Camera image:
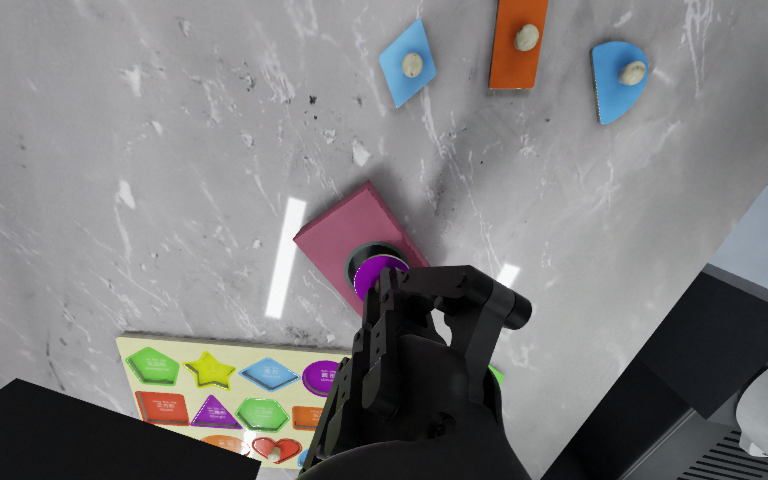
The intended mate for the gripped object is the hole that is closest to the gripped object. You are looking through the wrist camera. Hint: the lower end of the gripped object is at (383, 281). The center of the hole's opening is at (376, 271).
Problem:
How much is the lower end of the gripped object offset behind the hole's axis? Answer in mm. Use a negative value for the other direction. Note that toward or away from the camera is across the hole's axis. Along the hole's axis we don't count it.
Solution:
2.0
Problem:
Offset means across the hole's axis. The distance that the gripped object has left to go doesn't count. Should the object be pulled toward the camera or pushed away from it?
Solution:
pulled
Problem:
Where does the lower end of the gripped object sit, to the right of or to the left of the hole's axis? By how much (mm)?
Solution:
5.0 mm right
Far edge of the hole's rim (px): (376, 296)
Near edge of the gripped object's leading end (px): (384, 254)
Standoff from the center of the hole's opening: 10.4 mm
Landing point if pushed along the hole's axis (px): (383, 274)
